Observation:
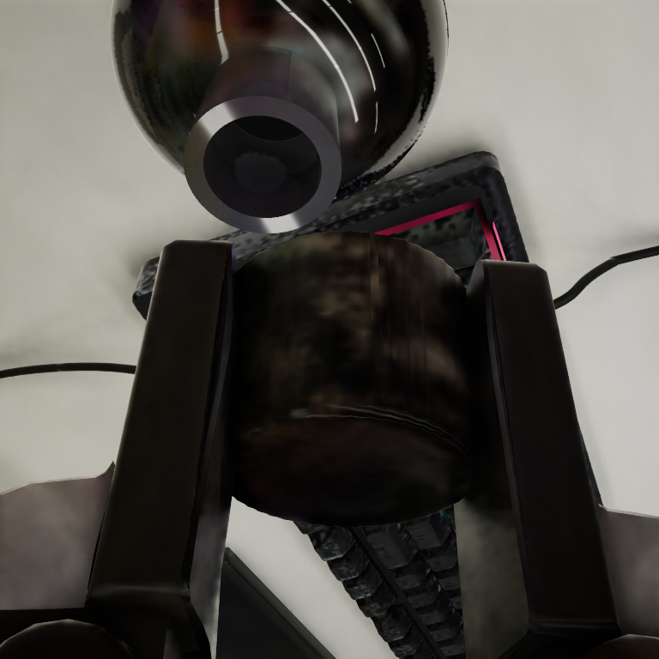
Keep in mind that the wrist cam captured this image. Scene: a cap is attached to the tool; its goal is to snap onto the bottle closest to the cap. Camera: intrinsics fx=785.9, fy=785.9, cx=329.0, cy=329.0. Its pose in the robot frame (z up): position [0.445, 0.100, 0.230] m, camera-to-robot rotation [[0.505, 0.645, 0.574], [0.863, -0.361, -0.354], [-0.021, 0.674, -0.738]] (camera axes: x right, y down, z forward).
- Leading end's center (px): (346, 311)
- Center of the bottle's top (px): (262, 169)
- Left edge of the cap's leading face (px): (224, 302)
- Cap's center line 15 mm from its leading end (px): (344, 430)
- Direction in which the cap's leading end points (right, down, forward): [0.02, -0.81, 0.59]
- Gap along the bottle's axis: 30.4 mm
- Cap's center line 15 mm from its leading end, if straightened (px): (345, 412)
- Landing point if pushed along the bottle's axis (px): (347, 168)
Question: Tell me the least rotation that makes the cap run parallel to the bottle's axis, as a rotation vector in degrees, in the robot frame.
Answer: [-6, -10, 0]
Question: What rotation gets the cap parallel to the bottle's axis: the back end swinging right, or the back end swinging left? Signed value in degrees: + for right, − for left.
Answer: -1
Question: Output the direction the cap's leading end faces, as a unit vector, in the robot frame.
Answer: [-0.18, 0.10, -0.98]
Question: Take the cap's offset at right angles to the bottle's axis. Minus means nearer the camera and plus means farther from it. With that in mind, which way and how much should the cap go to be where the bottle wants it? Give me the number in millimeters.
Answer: +1.5 mm
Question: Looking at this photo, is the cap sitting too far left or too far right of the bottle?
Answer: It's sitting too far right.
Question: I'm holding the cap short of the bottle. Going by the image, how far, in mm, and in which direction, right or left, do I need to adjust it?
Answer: 11.9 mm, left
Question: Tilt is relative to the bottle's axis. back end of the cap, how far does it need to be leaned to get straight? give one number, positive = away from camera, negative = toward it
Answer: -12°
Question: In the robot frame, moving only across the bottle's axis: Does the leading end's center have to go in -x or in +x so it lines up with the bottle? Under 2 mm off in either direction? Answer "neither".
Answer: -x
